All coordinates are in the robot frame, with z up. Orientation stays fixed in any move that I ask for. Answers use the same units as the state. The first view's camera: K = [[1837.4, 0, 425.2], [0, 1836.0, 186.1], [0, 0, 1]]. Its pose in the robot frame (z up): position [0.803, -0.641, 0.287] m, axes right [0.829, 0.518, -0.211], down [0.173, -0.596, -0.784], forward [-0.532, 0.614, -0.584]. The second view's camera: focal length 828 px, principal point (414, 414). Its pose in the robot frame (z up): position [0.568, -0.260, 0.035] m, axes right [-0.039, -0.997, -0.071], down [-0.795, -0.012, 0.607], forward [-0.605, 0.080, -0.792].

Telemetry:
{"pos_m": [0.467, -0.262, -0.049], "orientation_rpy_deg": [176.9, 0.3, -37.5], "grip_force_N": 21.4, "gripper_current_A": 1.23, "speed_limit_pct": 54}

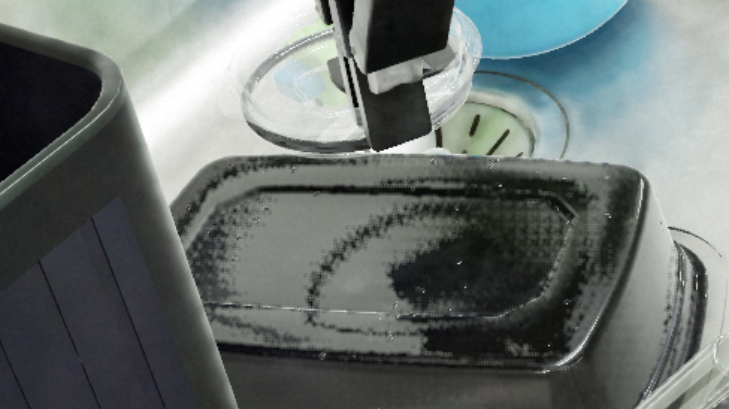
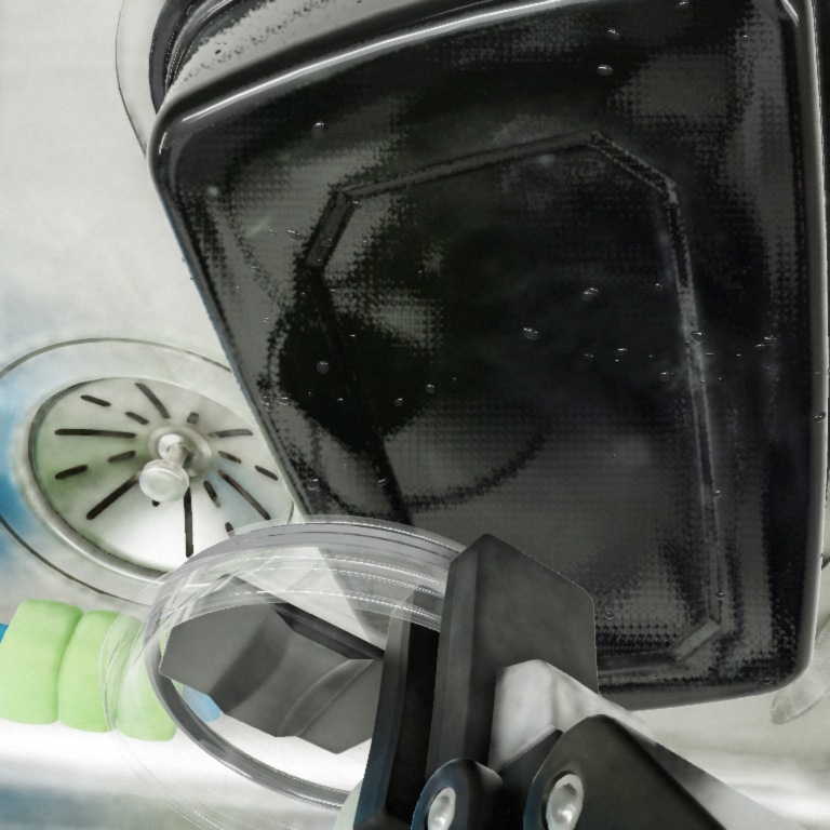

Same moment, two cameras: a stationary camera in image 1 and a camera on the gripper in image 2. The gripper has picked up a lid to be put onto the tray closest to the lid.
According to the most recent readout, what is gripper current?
1.23 A
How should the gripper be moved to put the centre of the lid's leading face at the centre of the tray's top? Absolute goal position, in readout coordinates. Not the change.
[0.484, -0.297, -0.086]
